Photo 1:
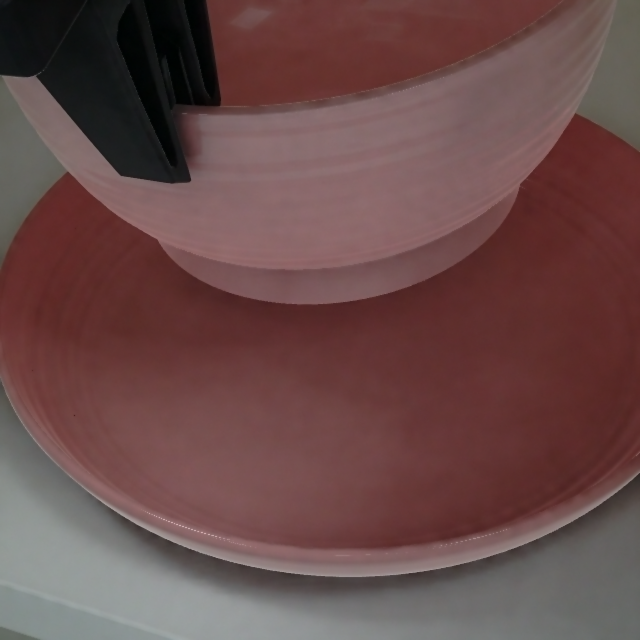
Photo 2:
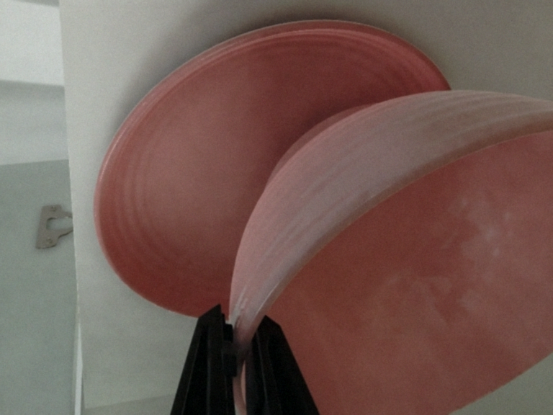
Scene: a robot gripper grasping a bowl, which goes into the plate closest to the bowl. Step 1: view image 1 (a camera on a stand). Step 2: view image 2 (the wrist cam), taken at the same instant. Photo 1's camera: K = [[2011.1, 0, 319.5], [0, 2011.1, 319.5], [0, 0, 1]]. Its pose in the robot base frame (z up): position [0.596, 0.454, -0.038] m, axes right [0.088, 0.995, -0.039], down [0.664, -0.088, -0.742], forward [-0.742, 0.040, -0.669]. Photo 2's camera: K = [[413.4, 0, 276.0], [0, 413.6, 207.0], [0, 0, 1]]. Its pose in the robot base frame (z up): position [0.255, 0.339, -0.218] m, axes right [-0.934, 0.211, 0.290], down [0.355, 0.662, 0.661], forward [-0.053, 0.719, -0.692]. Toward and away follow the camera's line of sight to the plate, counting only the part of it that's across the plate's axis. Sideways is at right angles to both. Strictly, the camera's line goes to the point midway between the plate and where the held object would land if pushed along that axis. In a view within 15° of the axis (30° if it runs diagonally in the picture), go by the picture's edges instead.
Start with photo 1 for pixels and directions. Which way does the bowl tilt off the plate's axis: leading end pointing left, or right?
right

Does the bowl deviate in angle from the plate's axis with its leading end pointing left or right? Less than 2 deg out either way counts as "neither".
right
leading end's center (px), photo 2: (356, 196)
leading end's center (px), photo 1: (334, 182)
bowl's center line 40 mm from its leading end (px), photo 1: (313, 46)
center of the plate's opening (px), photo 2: (293, 212)
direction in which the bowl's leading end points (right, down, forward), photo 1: [0.12, 0.74, 0.66]
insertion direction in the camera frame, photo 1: [0.04, 0.74, 0.67]
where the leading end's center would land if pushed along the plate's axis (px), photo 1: (334, 204)
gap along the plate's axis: 6.8 mm

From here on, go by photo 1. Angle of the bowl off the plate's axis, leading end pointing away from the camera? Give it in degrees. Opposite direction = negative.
-0.6
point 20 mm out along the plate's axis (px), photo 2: (308, 243)
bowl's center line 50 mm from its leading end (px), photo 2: (414, 275)
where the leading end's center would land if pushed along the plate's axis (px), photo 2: (350, 187)
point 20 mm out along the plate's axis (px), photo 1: (353, 214)

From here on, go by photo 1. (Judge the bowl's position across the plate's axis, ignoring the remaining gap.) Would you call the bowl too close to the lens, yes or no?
No

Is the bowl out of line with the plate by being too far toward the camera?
No
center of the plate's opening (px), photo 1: (356, 280)

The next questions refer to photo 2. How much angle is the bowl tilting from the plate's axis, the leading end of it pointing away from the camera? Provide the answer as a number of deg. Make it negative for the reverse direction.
4.5

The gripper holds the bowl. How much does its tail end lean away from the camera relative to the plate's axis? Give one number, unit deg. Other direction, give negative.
-4.5
